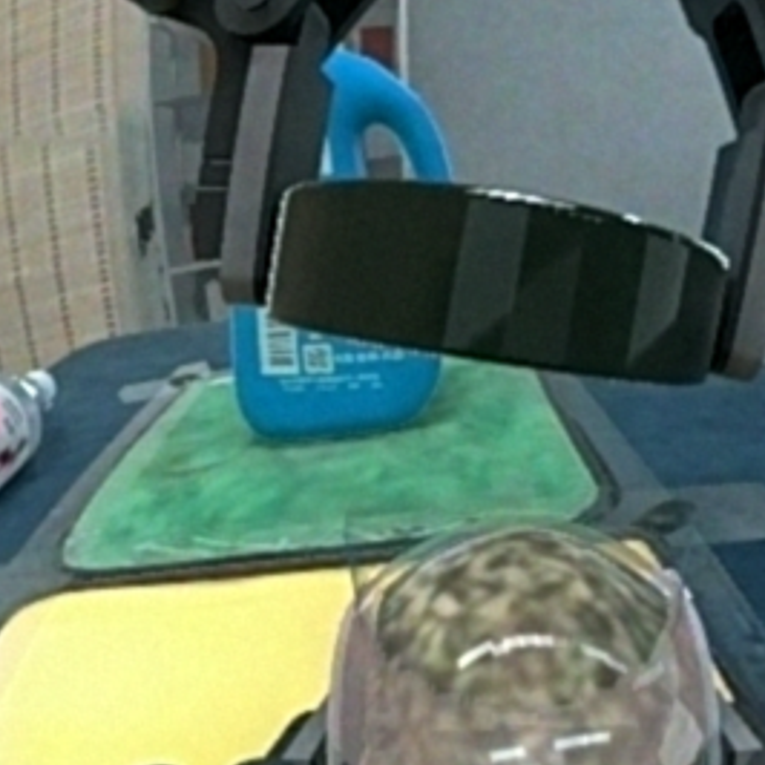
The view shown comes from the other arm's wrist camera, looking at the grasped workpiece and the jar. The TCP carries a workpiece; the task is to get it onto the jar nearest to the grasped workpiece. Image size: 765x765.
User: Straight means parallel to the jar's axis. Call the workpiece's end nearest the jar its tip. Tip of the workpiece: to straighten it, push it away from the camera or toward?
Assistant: Away
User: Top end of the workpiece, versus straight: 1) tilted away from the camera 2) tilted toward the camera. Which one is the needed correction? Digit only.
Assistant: 2
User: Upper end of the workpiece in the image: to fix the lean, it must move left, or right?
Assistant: left
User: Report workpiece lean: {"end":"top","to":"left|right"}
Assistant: {"end":"top","to":"right"}
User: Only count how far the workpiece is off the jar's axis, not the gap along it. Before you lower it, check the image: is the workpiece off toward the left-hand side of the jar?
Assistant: Yes
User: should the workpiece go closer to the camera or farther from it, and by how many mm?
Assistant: farther from the camera, 2.3 mm
